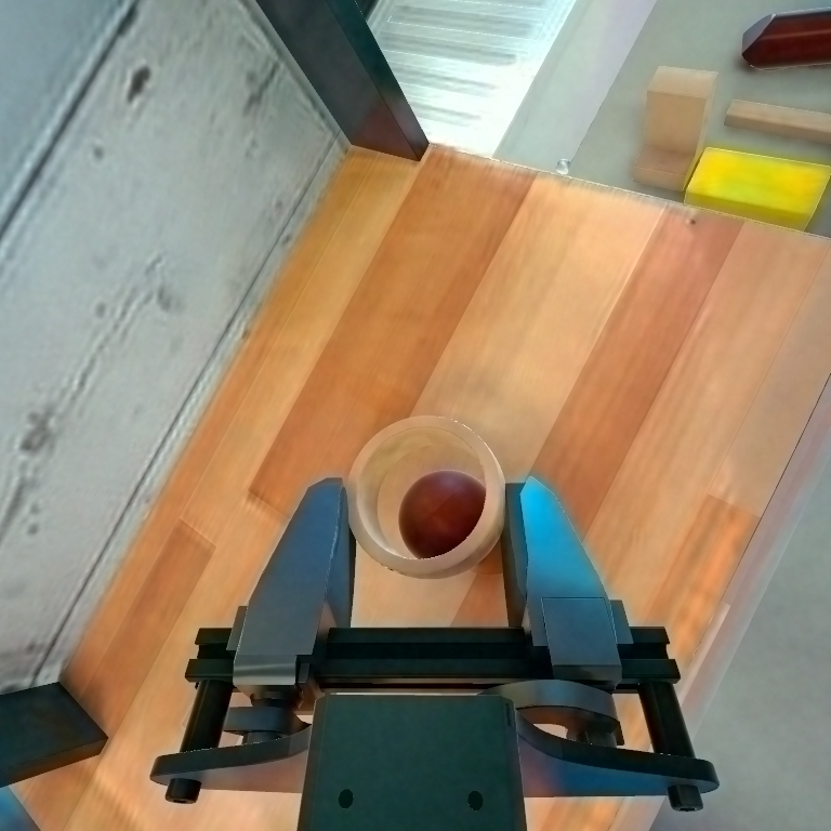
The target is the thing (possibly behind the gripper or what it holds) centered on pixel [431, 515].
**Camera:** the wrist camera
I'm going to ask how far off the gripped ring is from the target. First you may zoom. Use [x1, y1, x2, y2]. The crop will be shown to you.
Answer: [340, 410, 580, 650]
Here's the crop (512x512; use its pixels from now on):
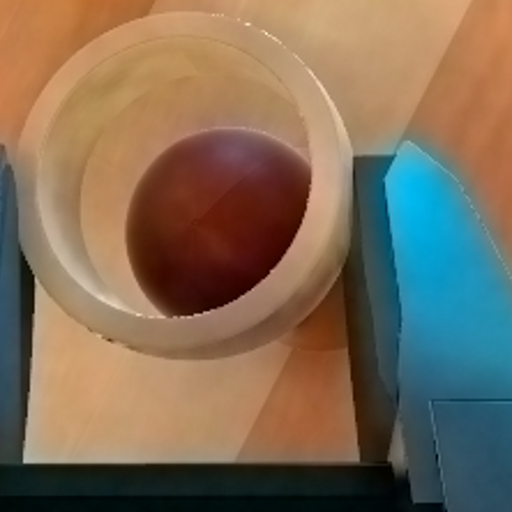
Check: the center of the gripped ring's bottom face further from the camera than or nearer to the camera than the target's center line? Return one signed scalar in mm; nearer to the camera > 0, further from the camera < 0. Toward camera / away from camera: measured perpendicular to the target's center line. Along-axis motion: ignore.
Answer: 1.4
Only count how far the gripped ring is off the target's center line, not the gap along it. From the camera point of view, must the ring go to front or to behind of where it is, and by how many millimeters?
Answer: To behind, 1.4 mm
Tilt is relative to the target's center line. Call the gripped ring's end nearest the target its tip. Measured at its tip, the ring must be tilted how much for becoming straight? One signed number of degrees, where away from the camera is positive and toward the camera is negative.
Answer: -3°
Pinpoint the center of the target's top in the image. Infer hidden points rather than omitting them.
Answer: (194, 225)
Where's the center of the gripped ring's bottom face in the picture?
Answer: (201, 197)
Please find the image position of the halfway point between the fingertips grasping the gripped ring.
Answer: (187, 185)
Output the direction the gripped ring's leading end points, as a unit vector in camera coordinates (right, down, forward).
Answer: [0.28, 0.35, 0.90]
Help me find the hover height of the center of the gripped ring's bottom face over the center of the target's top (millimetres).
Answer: 3.8 mm
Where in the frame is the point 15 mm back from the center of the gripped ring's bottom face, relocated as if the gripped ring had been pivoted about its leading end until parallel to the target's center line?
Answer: (161, 187)
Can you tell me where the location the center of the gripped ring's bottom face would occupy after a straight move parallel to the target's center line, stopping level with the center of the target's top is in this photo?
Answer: (210, 199)
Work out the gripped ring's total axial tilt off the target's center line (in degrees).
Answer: 8°
